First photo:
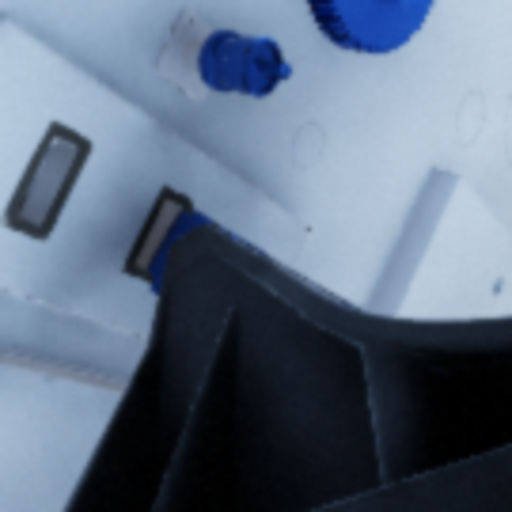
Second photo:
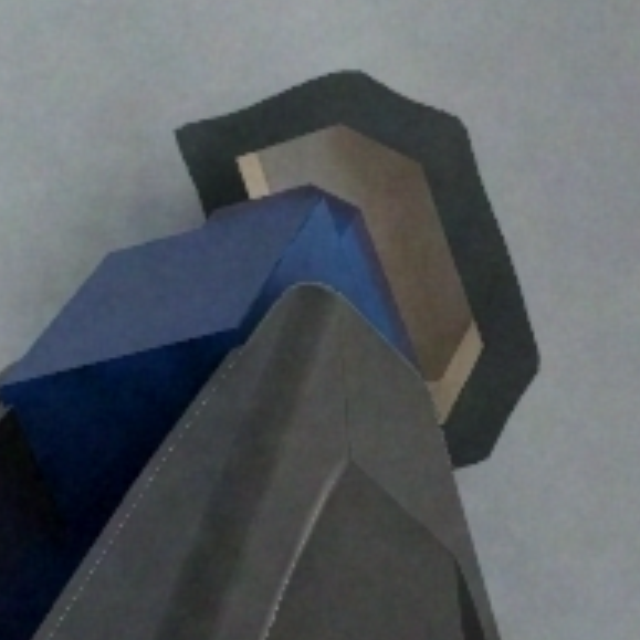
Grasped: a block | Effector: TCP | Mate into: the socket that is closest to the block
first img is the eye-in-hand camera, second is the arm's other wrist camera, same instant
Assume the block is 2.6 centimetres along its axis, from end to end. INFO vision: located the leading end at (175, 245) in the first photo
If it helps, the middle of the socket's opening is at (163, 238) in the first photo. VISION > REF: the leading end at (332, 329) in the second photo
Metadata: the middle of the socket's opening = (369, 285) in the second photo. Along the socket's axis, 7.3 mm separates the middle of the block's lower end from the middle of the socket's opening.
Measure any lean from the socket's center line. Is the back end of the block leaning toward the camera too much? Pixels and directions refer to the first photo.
Yes
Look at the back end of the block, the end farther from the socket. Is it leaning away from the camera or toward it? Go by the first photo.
Toward it
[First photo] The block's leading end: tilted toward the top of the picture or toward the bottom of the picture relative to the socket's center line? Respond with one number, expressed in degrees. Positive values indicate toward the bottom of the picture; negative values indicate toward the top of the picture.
-7
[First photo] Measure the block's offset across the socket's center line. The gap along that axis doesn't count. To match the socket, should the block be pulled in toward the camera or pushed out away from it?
Pushed out
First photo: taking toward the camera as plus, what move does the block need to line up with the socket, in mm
-2.1 mm
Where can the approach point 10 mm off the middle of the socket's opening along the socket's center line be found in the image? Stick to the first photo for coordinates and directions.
(188, 250)
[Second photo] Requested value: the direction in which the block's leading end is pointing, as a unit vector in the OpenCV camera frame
[0.33, -0.31, 0.89]
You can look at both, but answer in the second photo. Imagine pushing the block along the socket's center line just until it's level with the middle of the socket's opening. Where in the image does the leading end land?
(336, 302)
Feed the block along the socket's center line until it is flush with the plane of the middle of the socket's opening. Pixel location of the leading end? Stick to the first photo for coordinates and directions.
(157, 237)
